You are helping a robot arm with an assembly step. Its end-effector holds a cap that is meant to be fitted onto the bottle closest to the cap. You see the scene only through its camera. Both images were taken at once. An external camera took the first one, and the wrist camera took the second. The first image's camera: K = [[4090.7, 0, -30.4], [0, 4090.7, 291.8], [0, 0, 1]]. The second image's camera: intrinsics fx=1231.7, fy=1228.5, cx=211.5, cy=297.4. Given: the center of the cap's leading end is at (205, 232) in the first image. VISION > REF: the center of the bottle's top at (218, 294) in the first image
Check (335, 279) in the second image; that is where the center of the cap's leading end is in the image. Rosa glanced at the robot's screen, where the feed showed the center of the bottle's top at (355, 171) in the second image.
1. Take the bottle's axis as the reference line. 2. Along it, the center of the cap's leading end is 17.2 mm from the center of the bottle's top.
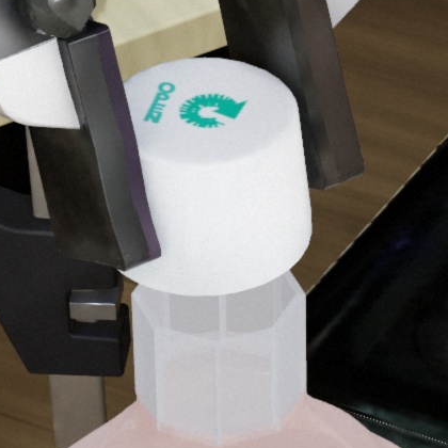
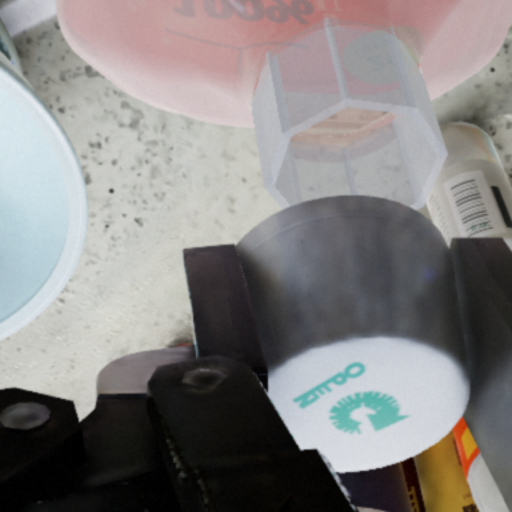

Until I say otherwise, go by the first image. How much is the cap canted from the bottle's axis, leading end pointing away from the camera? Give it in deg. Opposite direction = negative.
1
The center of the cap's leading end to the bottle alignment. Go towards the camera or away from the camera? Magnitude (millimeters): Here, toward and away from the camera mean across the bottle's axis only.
7.1 mm away
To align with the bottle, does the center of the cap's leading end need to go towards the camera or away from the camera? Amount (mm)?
7.1 mm away
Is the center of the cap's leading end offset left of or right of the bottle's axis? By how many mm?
1.7 mm left
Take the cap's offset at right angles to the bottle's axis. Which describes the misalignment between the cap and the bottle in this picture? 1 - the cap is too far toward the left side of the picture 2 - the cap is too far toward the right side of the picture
1
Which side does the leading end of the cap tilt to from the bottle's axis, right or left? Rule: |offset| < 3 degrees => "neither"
neither
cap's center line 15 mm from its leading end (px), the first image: (202, 154)
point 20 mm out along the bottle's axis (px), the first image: (215, 191)
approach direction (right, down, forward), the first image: [0.06, 0.80, 0.60]
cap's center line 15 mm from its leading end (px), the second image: (349, 359)
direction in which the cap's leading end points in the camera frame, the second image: [-0.06, -0.73, 0.68]
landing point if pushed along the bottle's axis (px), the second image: (318, 198)
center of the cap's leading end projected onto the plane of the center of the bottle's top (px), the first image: (207, 321)
